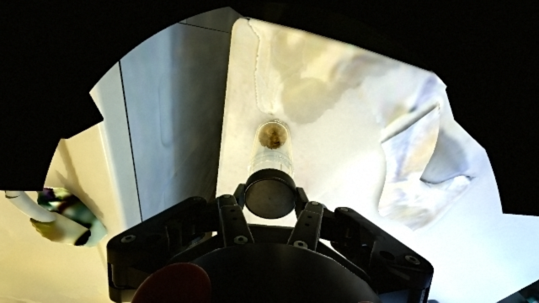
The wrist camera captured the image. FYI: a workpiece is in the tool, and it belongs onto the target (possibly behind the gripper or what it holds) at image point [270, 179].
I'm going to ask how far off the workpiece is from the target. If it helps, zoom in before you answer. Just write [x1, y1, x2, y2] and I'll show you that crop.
[240, 120, 340, 220]
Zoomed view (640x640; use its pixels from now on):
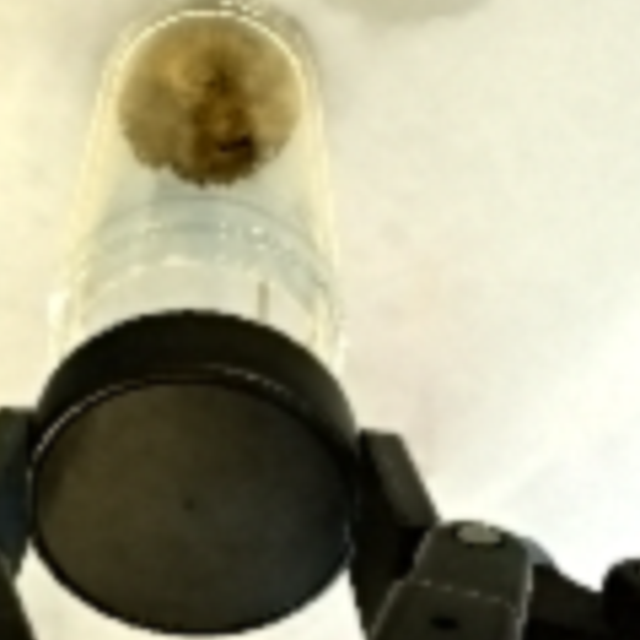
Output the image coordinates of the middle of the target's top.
(194, 378)
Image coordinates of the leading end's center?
(194, 448)
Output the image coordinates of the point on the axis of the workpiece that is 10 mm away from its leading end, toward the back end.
(191, 492)
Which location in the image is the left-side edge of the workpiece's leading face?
(31, 435)
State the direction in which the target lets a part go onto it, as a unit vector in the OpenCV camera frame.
[0.06, -0.49, 0.87]
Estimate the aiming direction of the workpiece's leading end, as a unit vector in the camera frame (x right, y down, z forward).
[0.04, -0.45, 0.89]
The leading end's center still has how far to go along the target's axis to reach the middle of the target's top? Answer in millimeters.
2.6 mm
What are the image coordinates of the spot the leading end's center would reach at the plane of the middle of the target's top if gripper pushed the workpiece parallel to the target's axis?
(195, 437)
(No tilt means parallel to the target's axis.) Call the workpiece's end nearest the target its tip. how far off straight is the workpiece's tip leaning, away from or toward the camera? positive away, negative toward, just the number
+3.1°
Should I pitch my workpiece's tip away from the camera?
No.
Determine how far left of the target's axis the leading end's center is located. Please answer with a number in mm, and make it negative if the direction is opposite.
-0.9
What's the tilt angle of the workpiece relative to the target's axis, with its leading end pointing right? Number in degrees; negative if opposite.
-0.5
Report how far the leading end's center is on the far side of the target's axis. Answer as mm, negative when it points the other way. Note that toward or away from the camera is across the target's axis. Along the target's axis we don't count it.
+11.4
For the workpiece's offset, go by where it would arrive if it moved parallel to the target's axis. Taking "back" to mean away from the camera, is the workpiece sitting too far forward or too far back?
too far back
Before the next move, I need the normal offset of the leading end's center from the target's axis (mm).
11.4
